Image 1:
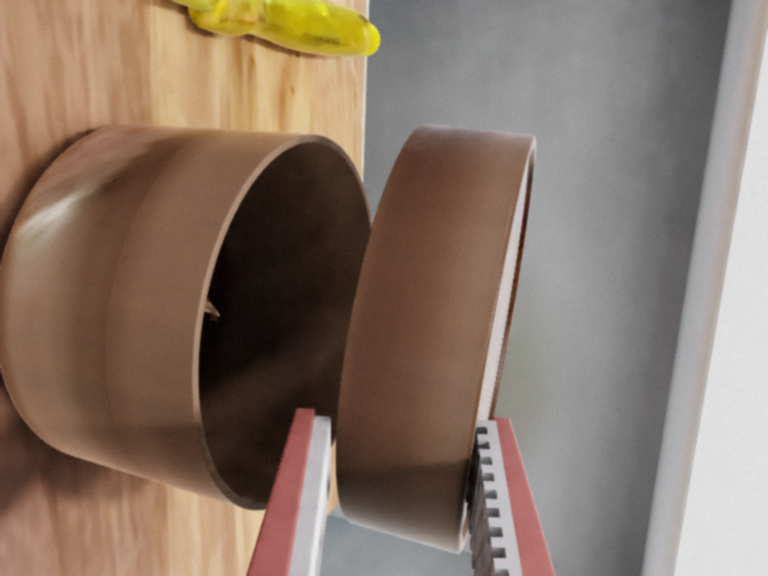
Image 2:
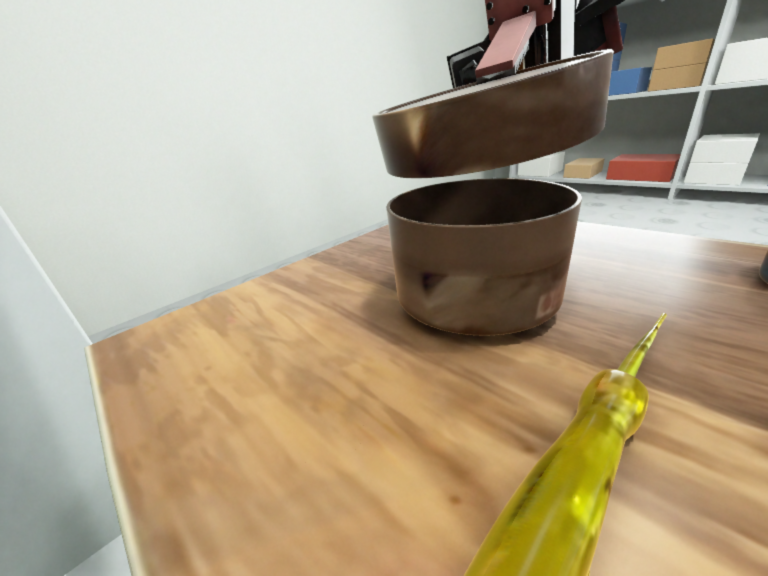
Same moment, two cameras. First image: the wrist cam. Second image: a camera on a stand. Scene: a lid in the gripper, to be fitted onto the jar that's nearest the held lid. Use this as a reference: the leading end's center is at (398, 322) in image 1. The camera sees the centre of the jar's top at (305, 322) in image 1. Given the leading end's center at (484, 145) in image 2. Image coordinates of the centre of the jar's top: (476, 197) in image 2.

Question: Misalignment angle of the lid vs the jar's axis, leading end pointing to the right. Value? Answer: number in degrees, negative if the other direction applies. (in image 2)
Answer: 6.9

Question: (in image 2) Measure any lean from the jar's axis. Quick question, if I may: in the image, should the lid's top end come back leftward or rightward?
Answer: It should come back 6.9° rightward.

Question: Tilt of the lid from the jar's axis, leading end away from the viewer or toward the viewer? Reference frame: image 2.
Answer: away

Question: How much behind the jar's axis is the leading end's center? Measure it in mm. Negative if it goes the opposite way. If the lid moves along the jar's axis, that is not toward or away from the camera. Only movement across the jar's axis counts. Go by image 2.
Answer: -2.6

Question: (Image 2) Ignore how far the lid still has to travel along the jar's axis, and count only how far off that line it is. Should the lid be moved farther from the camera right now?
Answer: Yes
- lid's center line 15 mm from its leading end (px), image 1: (457, 333)
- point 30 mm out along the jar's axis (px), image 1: (413, 341)
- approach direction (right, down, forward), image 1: [-0.93, -0.14, 0.34]
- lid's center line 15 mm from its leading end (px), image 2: (481, 111)
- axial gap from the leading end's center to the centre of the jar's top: 25.4 mm
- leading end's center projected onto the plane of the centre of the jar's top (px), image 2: (482, 198)
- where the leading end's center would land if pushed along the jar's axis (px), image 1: (307, 308)

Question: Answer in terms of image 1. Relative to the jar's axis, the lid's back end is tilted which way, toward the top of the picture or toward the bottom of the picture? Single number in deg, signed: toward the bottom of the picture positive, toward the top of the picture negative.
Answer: 1.3

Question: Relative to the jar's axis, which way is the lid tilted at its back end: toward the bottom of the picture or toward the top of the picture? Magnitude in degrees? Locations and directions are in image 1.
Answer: down, 1.3°
